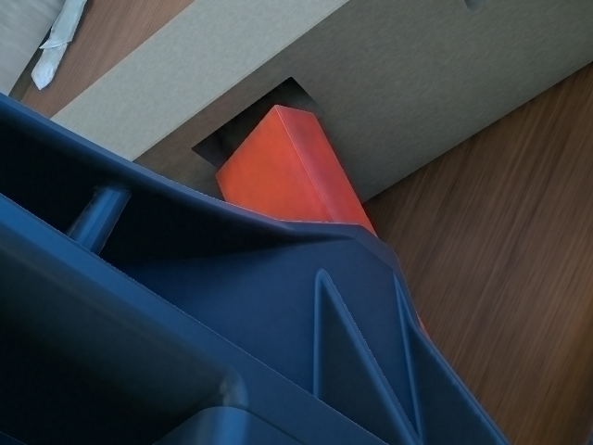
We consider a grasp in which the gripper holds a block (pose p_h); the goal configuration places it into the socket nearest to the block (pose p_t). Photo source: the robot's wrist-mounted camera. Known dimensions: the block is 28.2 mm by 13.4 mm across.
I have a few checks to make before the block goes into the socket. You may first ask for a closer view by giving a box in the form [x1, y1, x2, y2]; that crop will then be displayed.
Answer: [160, 0, 430, 270]
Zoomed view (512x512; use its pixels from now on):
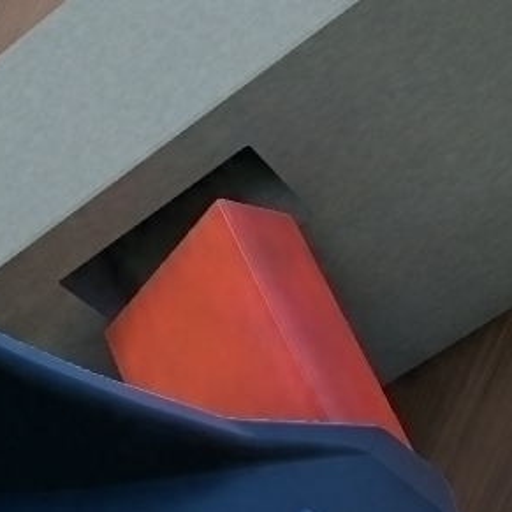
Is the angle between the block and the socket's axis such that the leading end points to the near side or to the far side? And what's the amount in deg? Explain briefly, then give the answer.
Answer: If it were straight, the block would be seen about 48° from end-on
It's seen about 57° from end-on
Its back end leans 57 - 48 = 9° to the far side, so its leading end points to the near side
=> near side, 9 deg
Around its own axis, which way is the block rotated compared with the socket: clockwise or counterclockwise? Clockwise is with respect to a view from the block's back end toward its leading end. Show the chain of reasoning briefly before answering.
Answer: Across its leading end, its midline runs from (139, 336) to (255, 204)
Matched to the socket, that would run from (115, 329) to (278, 215)
So it's rolled about 21° counterclockwise
=> counterclockwise
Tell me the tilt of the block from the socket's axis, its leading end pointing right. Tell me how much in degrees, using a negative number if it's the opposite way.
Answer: -4
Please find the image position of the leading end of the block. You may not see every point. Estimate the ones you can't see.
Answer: (194, 273)
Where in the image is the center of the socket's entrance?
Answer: (187, 248)
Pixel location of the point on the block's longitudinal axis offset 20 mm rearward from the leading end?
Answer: (249, 393)
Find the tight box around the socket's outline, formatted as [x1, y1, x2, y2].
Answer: [56, 143, 314, 337]
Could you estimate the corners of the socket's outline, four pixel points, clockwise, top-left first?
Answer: (56, 282), (248, 143), (314, 214), (134, 337)
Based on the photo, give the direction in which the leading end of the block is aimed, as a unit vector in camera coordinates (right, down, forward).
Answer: [-0.38, -0.83, 0.42]
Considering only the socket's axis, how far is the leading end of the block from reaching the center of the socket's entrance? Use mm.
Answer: 5.2 mm
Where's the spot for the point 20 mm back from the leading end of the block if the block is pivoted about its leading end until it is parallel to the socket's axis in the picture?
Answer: (235, 385)
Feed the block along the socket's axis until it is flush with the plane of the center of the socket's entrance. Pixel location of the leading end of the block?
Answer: (185, 247)
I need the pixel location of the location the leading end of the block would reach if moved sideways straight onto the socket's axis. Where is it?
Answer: (197, 274)
